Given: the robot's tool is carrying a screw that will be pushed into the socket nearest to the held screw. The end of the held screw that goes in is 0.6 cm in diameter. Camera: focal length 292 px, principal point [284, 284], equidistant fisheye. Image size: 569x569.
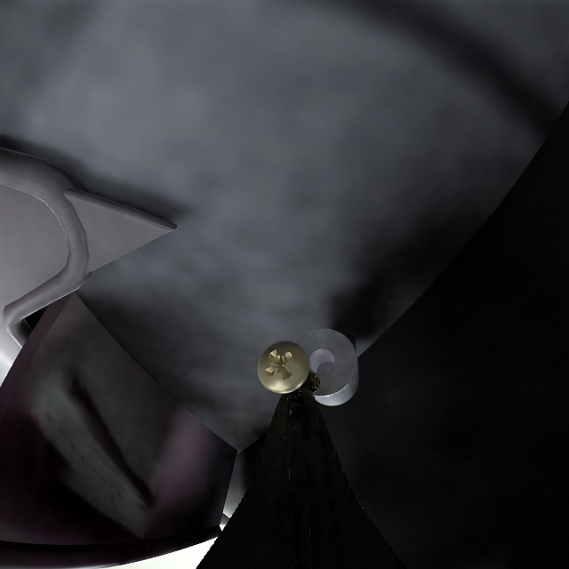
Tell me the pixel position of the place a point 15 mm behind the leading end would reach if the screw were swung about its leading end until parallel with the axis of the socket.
[300, 374]
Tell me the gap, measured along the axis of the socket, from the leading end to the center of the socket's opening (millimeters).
2.2
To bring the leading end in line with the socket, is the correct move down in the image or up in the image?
up
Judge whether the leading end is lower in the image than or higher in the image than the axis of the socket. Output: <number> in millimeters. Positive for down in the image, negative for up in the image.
7.2
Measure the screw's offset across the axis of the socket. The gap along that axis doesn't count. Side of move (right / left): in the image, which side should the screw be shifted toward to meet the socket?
Right
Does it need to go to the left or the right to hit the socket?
right
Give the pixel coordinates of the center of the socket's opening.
[321, 361]
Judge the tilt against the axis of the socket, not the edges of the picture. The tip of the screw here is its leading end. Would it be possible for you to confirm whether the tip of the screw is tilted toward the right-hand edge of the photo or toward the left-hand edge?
It is tilted toward the right-hand edge.
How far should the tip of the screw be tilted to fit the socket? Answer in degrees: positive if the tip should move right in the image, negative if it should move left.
-4.6°
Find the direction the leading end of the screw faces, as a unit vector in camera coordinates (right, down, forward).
[0.33, 0.45, 0.83]
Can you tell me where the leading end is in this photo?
[310, 383]
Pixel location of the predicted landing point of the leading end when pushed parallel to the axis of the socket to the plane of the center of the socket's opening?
[311, 384]
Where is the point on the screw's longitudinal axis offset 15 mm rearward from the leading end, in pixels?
[296, 375]
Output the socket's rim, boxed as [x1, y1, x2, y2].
[308, 349, 334, 373]
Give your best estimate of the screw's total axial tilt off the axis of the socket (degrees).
4.6
